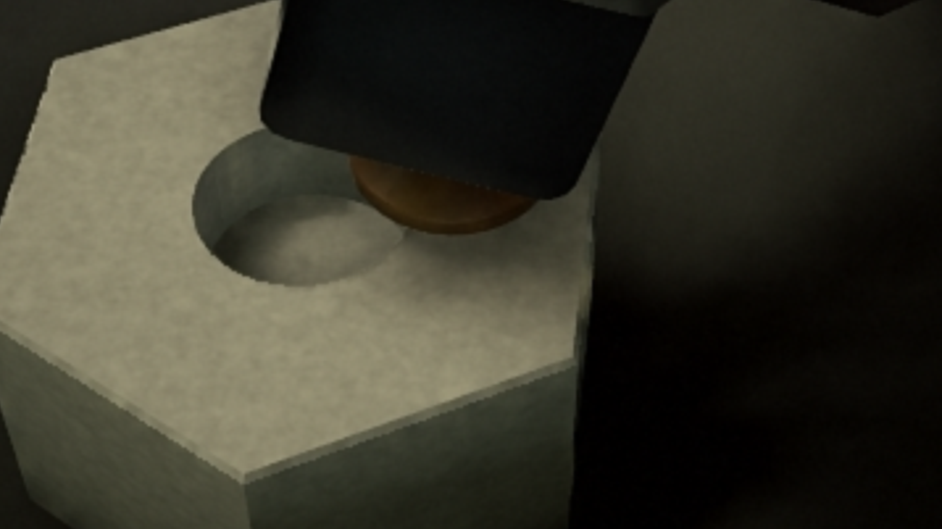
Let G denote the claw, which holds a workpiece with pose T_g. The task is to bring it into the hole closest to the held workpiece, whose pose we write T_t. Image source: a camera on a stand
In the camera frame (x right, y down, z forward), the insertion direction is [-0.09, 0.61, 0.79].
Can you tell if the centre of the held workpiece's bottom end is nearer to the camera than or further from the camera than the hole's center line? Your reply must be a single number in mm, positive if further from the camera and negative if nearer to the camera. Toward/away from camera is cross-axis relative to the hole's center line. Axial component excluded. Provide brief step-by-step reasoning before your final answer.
Leading end at (452, 160), hole at (303, 201)
Gap along the axis ≈ 1.9 mm
Pushed straight in, it lands at (453, 177)
Its miss has a component of 16.8 px further from the camera
Scale that way ≈ 10.15 px/mm
Offset = 16.8 / 10.15 = 1.7 mm
Answer: +1.7
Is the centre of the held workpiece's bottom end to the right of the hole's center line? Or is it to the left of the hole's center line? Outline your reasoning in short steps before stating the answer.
Leading end at (452, 160), hole at (303, 201)
Gap along the axis ≈ 1.9 mm
Pushed straight in, it lands at (453, 177)
Its miss has a component of 150.8 px to the right
Scale that way ≈ 13.66 px/mm
Offset = 150.8 / 13.66 = 11.0 mm
Answer: Right
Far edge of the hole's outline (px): (301, 121)
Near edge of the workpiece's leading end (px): (460, 239)
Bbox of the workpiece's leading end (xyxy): [349, 87, 555, 238]
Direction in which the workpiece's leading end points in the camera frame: [-0.09, 0.61, 0.79]
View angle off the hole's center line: 41°
